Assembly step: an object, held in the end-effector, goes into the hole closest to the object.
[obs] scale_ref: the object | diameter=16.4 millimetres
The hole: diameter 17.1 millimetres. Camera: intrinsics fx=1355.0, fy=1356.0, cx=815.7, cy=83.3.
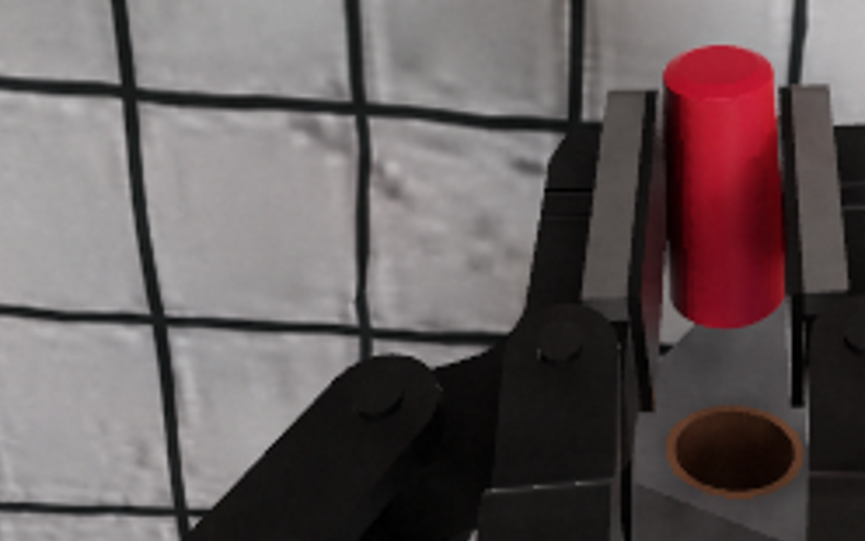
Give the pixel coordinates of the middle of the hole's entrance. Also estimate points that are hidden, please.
(734, 449)

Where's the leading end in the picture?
(727, 292)

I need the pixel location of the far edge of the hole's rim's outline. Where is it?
(737, 411)

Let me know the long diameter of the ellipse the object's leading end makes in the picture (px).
117

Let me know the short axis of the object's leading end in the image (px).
76

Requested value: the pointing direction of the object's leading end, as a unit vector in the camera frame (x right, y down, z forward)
[0.00, 0.86, 0.52]

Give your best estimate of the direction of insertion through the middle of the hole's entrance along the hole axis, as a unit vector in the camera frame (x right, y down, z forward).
[-0.10, 0.90, 0.42]

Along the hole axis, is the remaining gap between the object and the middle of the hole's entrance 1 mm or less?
no

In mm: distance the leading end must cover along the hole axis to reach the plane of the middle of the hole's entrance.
23.0 mm

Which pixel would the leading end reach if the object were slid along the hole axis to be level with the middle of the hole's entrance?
(717, 423)

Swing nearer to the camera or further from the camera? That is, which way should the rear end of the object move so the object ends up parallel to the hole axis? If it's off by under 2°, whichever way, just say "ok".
further

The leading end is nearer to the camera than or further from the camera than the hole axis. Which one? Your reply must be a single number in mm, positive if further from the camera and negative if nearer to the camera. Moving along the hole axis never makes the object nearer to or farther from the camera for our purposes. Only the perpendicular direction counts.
5.5

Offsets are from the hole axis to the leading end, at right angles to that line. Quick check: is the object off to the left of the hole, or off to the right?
It's off to the left.

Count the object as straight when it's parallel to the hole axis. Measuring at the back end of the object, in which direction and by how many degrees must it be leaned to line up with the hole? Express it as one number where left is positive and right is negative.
-5°

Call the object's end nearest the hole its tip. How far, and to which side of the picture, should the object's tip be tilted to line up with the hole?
5° to the left
